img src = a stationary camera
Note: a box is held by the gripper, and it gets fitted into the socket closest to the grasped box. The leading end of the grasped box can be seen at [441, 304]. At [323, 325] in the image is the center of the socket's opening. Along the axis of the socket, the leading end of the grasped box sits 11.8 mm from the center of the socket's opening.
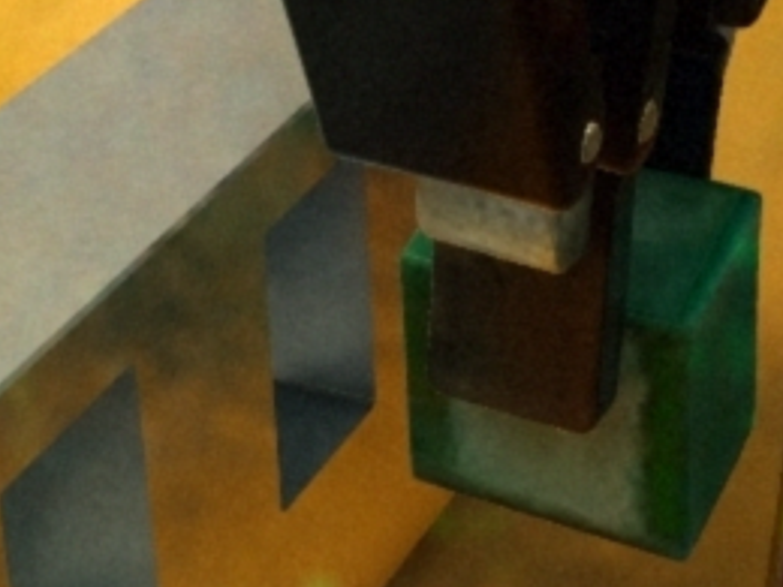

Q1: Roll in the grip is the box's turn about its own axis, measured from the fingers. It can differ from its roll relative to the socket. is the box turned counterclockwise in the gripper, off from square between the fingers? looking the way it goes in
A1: yes
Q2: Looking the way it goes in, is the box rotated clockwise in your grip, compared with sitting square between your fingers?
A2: No
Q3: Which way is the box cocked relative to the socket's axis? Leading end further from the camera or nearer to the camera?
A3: nearer
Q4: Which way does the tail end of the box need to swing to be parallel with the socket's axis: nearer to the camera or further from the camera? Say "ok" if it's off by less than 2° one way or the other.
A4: nearer
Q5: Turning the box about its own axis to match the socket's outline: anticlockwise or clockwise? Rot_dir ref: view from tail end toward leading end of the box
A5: clockwise
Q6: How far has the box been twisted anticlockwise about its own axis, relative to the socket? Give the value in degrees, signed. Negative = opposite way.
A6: 12
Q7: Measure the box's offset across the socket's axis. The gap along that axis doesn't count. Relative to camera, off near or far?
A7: Far
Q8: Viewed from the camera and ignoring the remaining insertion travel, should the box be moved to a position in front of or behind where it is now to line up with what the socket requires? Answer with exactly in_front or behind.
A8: in_front
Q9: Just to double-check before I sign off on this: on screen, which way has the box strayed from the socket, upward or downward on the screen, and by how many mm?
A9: Upward, 6 mm
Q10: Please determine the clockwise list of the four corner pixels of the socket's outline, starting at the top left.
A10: [262, 234], [364, 134], [376, 404], [281, 516]
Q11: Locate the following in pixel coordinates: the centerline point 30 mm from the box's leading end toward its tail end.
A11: [661, 364]
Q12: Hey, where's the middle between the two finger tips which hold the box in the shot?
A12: [571, 341]
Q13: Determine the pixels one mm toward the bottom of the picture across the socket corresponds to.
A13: 7.7
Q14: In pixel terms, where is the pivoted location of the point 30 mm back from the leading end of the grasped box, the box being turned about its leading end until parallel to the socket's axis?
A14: [661, 351]
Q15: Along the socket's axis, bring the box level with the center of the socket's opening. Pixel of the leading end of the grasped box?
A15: [360, 286]
